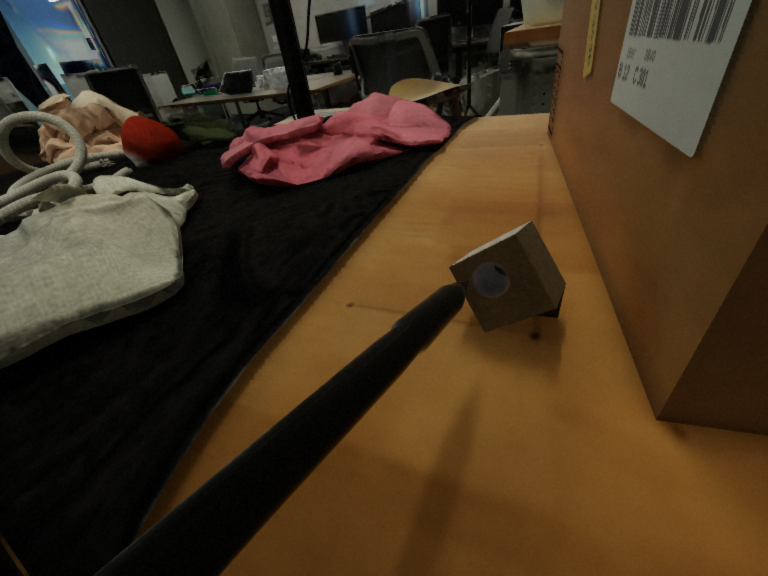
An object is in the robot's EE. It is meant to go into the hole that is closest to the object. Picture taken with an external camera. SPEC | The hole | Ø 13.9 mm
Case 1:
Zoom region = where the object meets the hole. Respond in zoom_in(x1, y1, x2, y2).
zoom_in(410, 210, 530, 330)
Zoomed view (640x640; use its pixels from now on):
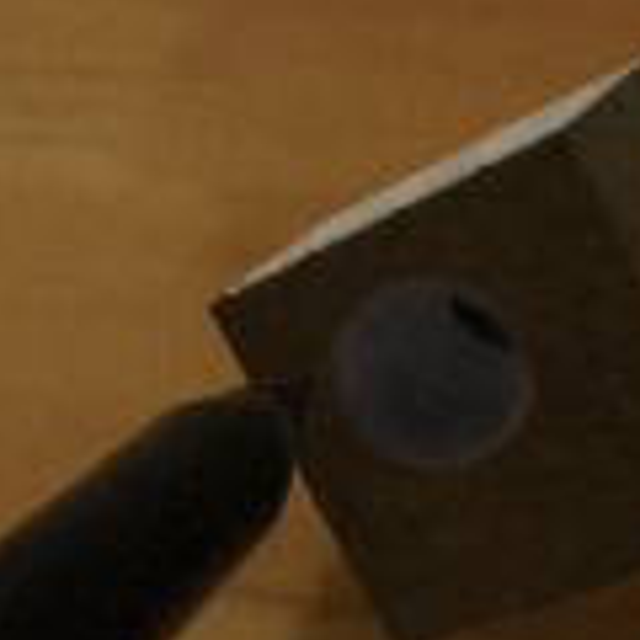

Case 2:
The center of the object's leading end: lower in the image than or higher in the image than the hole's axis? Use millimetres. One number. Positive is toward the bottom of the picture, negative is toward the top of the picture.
-3.9

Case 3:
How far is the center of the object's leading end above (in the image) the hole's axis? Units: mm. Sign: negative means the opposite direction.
+3.9

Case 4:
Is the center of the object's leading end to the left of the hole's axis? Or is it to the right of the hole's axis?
left

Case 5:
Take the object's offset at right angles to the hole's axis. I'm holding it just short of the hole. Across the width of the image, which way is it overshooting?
To the left.
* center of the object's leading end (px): [302, 386]
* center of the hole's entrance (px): [427, 374]
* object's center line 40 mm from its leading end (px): [57, 620]
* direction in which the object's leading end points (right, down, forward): [0.52, -0.32, 0.79]
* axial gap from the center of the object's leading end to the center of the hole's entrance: 18.2 mm
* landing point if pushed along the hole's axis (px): [380, 317]
